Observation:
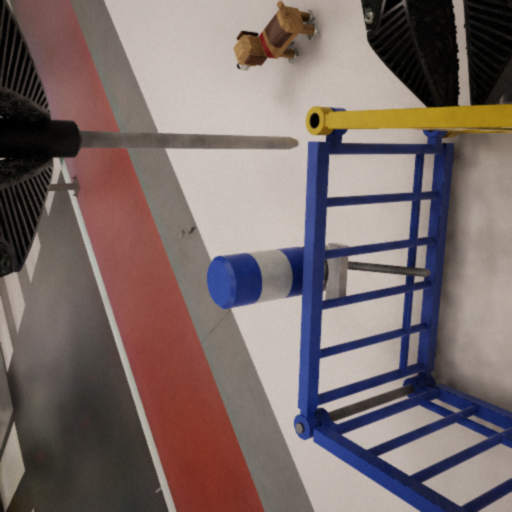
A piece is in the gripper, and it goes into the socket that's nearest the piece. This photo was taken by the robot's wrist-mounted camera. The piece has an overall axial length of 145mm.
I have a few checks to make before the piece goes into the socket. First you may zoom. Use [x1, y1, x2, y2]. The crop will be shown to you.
[230, 90, 360, 220]
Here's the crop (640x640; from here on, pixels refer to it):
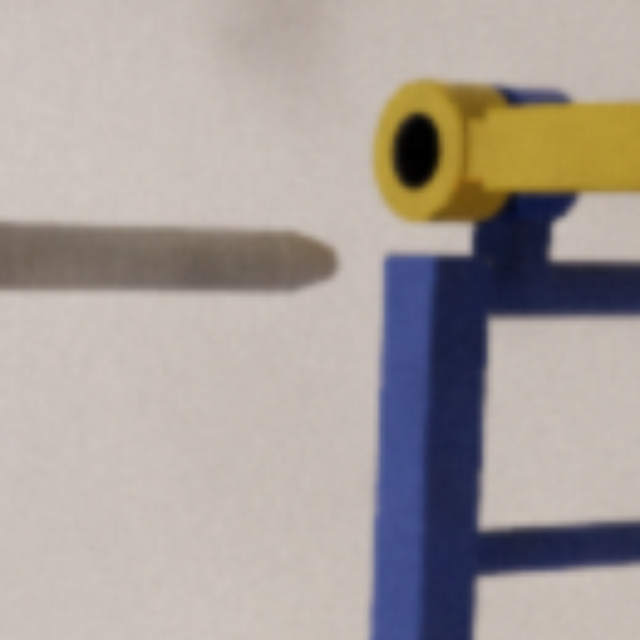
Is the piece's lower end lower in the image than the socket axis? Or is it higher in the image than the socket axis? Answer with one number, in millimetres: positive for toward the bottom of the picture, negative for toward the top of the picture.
10.9
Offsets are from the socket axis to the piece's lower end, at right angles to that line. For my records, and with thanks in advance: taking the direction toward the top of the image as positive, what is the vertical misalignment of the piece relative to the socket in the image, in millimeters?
-10.9 mm
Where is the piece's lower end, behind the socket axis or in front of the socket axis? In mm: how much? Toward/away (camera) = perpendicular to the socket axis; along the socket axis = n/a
3.8 mm in front
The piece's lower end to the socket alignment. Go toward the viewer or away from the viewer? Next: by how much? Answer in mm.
3.8 mm away
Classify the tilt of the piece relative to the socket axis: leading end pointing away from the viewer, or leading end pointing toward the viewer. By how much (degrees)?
6° away
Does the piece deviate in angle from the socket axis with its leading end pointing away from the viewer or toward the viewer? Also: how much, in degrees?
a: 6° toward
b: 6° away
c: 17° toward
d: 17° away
b
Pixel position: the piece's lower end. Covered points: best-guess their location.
[325, 262]
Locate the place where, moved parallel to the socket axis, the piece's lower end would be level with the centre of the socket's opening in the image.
[435, 263]
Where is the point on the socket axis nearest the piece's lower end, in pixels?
[306, 147]
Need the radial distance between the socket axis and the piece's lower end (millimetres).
11.6
